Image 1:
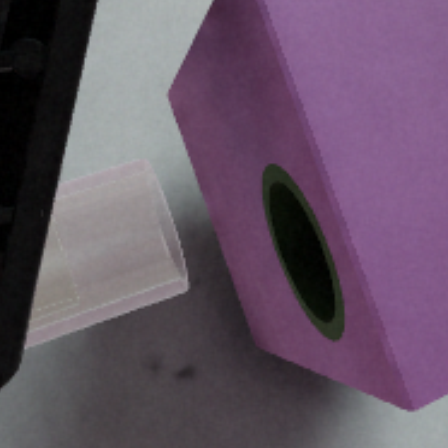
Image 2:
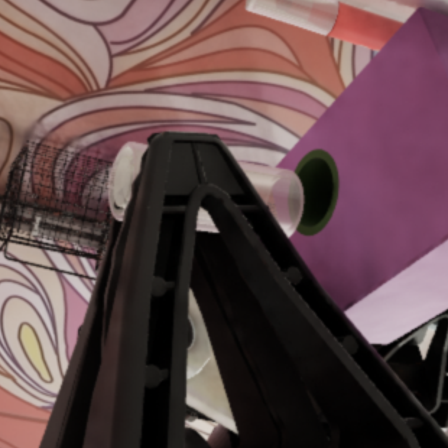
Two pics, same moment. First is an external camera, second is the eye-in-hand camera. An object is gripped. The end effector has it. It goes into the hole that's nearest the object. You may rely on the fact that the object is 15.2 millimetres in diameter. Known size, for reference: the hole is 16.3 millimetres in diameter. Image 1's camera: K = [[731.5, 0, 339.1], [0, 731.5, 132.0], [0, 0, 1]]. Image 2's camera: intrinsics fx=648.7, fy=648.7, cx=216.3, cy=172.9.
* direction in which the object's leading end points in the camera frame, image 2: [0.88, 0.15, 0.45]
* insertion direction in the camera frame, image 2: [0.89, 0.16, 0.43]
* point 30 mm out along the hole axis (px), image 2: (195, 171)
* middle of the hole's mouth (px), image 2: (312, 192)
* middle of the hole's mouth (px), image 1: (300, 252)
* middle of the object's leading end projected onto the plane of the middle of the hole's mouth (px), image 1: (266, 187)
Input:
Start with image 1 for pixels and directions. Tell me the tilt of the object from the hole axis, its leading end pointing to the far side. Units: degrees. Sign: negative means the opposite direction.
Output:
-0.9
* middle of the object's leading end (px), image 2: (283, 205)
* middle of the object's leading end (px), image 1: (165, 224)
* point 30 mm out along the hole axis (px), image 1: (13, 367)
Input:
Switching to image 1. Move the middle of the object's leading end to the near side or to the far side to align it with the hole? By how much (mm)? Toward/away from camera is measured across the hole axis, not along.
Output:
near side, 3.7 mm
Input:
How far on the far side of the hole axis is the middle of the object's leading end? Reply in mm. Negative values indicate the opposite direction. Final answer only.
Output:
3.7
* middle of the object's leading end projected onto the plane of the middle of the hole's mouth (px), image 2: (329, 212)
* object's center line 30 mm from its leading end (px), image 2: (153, 185)
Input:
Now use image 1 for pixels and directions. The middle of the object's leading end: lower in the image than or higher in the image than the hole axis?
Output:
higher
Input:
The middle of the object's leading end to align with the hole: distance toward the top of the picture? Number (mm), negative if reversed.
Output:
-8.0
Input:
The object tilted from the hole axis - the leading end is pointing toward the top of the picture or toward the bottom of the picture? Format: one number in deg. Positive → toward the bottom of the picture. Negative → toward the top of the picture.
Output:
1.4
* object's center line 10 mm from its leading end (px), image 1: (72, 255)
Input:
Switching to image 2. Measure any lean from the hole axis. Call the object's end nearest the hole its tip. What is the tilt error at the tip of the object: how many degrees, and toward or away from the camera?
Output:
1.6° away from the camera
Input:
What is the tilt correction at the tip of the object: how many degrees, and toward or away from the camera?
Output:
1.6° toward the camera
